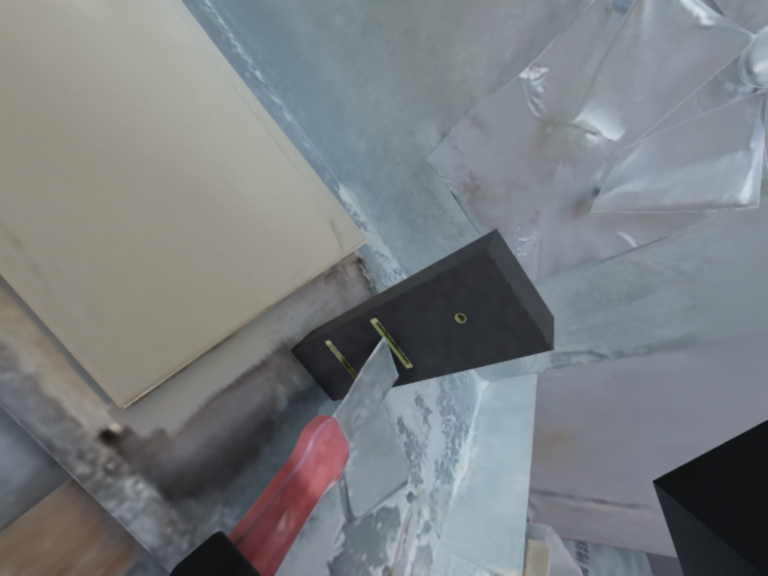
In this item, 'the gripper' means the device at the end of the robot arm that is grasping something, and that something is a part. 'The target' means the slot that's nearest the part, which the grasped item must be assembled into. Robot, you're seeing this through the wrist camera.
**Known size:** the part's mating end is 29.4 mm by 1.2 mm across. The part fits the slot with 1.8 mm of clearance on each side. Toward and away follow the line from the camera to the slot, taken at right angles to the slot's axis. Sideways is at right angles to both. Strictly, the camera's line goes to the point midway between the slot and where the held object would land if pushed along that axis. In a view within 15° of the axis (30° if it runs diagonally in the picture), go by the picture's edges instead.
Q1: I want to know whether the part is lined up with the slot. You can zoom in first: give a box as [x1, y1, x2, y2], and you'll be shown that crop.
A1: [220, 280, 490, 550]
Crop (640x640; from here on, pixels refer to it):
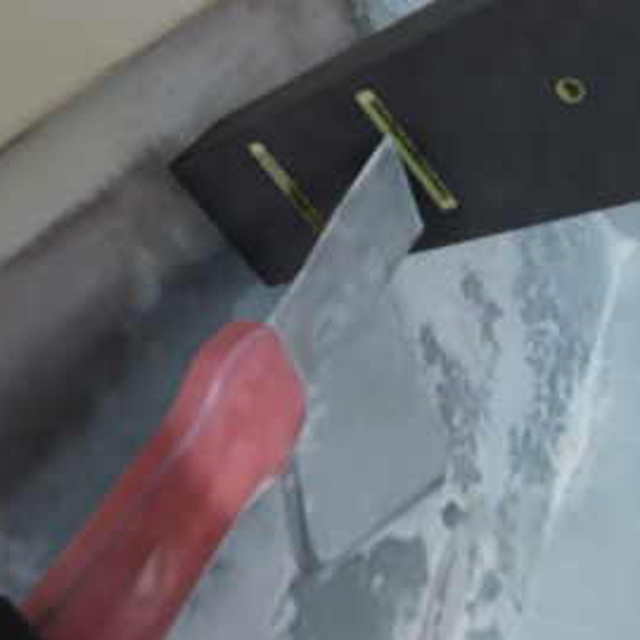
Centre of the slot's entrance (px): (407, 151)
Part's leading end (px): (406, 180)
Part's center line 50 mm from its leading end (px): (295, 345)
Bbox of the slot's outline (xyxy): [362, 98, 451, 201]
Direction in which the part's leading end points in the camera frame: [0.46, -0.47, 0.75]
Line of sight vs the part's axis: 51°
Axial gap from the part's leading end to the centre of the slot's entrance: 5.5 mm
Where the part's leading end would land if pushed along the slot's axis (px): (415, 166)

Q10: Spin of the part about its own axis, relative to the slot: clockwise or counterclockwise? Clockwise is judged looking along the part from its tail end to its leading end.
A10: Clockwise

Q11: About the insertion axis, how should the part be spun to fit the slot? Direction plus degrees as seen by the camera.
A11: CCW 22°

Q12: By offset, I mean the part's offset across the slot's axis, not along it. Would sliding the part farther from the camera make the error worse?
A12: Yes
